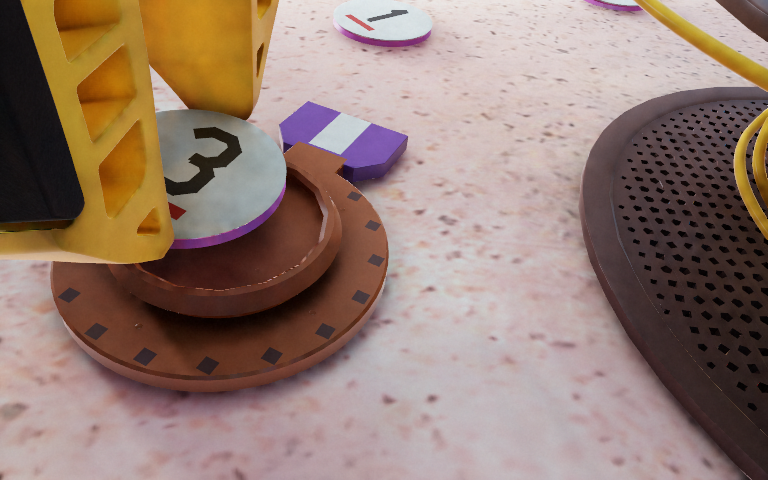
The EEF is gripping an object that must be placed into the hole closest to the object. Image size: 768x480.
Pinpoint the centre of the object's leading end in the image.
(189, 178)

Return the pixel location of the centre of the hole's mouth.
(226, 214)

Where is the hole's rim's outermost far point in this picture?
(216, 156)

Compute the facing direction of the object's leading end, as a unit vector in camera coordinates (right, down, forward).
[-0.16, 0.67, 0.72]

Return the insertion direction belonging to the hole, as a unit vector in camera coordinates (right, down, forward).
[-0.10, 0.72, 0.68]

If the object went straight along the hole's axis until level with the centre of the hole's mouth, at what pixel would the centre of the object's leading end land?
(193, 203)

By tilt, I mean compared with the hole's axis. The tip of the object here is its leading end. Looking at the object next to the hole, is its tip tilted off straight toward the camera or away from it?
Its tip is tilted off away from the camera.

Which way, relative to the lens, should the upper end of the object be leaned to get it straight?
Away from the lens

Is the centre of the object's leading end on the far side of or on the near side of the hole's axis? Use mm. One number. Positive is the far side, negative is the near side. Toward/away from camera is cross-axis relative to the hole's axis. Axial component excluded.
5.0

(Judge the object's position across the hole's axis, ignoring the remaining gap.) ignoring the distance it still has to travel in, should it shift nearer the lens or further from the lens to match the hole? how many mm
nearer the lens, 5.0 mm

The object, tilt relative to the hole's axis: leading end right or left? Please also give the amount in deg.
2° left

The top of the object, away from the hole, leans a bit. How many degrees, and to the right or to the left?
2° to the right
